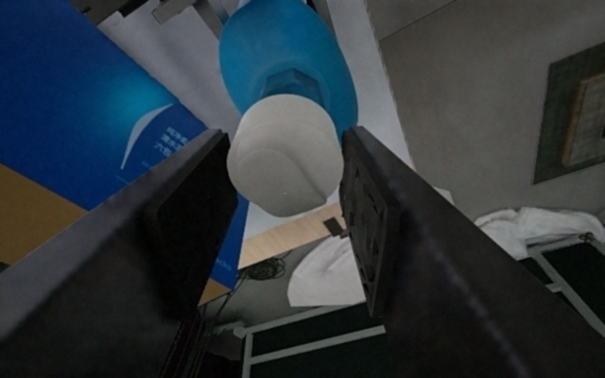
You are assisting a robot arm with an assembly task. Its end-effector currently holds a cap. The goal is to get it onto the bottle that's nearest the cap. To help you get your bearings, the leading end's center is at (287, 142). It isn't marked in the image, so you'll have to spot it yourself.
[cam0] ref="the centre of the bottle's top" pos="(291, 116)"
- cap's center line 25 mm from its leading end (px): (284, 195)
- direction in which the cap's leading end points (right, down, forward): [-0.01, -0.67, 0.75]
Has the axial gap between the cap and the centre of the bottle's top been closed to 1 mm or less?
no
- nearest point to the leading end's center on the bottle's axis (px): (292, 136)
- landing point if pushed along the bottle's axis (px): (287, 121)
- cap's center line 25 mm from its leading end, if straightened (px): (288, 192)
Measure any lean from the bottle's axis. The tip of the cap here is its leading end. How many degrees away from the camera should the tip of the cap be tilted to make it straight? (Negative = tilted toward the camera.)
2°
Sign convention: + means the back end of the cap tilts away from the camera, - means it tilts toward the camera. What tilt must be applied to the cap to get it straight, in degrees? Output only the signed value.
-2
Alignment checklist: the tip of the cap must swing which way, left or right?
left
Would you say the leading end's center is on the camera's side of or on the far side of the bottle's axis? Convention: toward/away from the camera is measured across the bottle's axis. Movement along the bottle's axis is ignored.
far side
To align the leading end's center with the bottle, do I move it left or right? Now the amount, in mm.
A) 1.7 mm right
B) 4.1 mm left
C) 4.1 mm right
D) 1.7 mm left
A
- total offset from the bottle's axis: 2.6 mm
